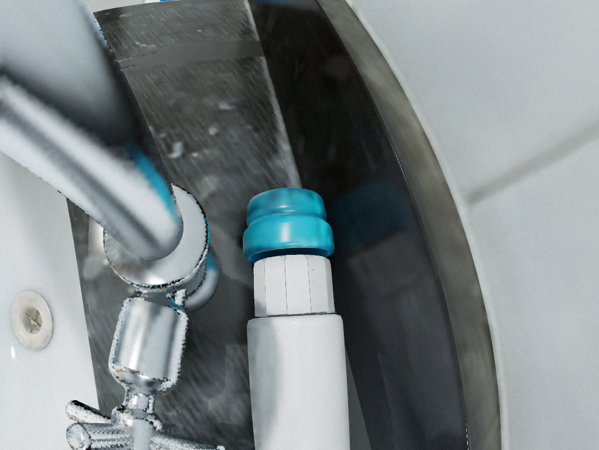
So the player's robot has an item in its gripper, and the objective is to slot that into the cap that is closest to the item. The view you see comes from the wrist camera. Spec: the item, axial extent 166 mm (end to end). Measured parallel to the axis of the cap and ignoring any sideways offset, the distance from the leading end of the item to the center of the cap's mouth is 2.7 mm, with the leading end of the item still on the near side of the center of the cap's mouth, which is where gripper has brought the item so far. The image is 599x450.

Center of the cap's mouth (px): (289, 256)
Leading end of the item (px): (291, 263)
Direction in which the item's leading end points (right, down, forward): [-0.06, -0.94, 0.35]
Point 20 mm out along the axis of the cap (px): (292, 303)
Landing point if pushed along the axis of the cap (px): (291, 257)
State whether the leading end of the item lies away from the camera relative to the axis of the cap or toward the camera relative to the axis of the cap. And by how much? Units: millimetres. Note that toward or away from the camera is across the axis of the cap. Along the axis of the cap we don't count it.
Unclear from this view: somewhere between 1.0 mm toward and 9.0 mm away. A closer look or another angle would help.
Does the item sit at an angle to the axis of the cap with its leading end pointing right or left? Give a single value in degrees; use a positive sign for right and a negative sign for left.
1.3
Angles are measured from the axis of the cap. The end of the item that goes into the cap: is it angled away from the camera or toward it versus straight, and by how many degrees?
Away from the camera, 2.9°
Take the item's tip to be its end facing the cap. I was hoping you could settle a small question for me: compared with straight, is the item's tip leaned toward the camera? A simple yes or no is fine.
No
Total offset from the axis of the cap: 2.7 mm
